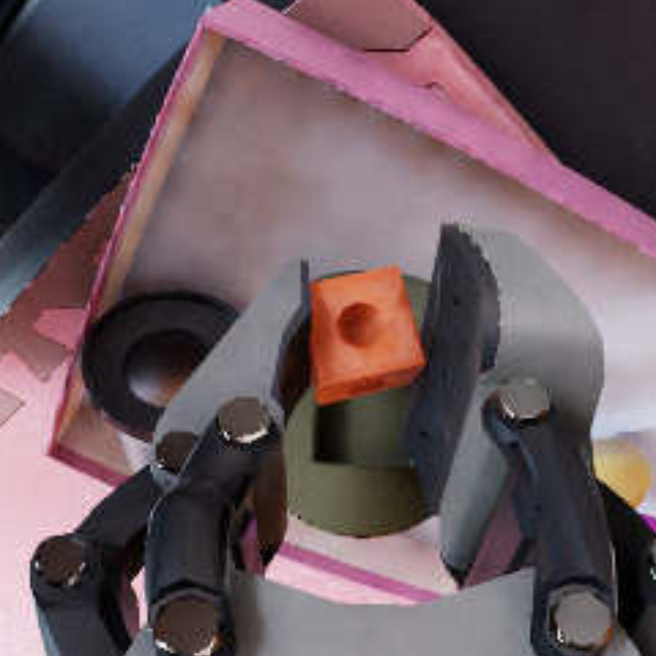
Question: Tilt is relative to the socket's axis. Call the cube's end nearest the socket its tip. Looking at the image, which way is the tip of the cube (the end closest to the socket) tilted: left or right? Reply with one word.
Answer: left
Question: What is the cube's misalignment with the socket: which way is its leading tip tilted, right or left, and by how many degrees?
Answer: Left, 5.8 degrees
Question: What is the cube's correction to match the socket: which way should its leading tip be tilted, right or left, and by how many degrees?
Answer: Right, 5.8 degrees
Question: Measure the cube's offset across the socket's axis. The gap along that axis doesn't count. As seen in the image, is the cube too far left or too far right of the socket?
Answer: Too far left
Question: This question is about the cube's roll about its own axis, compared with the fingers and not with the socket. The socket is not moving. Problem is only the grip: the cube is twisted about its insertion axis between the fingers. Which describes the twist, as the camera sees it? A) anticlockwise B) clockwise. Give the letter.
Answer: A
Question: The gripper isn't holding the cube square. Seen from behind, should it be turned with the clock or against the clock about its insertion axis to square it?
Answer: It should be turned with the clock.
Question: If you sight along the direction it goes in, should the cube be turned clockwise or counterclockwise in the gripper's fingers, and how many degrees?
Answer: Clockwise, 14.5 degrees
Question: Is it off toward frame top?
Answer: Yes
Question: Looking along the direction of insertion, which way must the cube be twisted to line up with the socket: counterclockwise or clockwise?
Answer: clockwise
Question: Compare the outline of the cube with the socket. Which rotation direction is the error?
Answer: Counterclockwise
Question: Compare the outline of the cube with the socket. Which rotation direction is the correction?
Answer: Clockwise
